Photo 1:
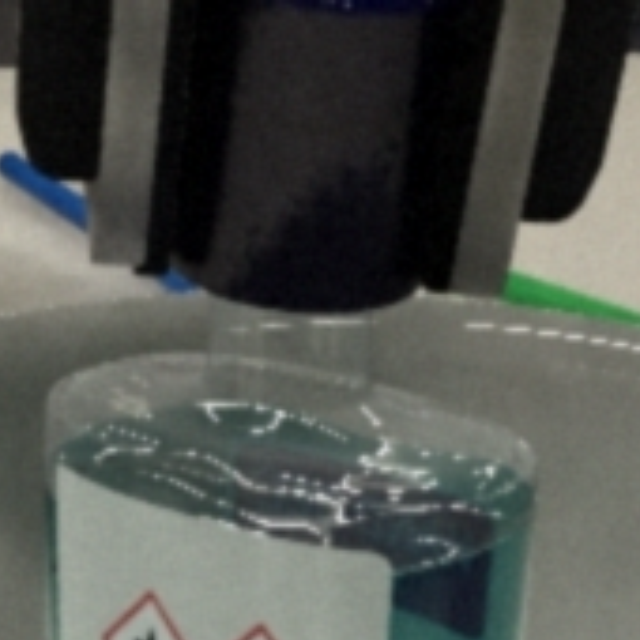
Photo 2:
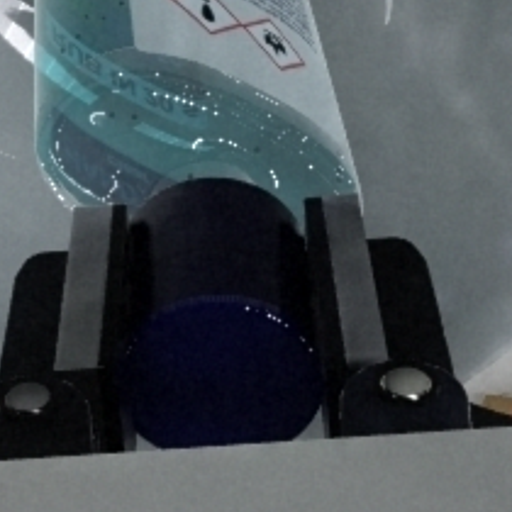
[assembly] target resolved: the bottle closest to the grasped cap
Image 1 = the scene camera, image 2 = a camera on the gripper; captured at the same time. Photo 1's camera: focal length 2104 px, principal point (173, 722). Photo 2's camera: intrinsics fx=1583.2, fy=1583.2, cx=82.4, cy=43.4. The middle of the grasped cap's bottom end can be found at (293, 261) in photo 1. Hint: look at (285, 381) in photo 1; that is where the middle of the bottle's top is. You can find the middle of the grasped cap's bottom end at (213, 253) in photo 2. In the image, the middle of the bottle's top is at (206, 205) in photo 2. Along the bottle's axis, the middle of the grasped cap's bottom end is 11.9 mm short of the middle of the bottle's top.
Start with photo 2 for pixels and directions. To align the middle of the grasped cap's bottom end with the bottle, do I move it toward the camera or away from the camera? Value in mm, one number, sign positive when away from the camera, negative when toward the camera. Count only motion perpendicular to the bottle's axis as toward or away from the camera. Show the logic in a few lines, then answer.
Photo 2: leading end at (213, 253), bottle at (206, 205)
Photo 1: leading end at (293, 261), bottle at (285, 381)
Let g be the gap along the axis, d the offset away from photo 2's camera, and s the offset to the right in photo 2
s ≈ 0.0 mm
In photo 2 it looks 6.2 mm out along the axis: 0.64 g + 0.77 d = 6.2
In photo 1 it looks 10.6 mm out along the axis: 0.94 g + 0.33 d - 0.06 s = 10.6
Solving: g = 11.9 mm, d = -1.9 mm
Answer: +1.9

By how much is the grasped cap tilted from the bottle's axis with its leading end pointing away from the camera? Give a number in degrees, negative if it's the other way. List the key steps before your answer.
Leading end at (213, 253)
20 mm back along its center line: (217, 351)
If it were straight, that would be at (229, 364)
The difference has a component of 12.8 px toward the camera
At about 6.1 px/mm, that's 12.8 / 6.1 = 2.1 mm
Its tail end leans asin(2.1 / 20) = 6° that way, so its leading end points away from the camera
Answer: +6

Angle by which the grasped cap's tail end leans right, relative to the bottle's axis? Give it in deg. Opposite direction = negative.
-3
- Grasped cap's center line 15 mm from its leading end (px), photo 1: (313, 95)
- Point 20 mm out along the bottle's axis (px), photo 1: (293, 165)
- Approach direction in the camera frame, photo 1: [-0.01, 0.88, 0.48]
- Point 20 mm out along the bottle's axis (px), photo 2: (221, 306)
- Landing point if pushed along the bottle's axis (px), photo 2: (204, 195)
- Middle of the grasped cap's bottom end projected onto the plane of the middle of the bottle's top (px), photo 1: (288, 388)

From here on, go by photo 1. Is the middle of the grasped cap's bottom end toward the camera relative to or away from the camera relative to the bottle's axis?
Toward
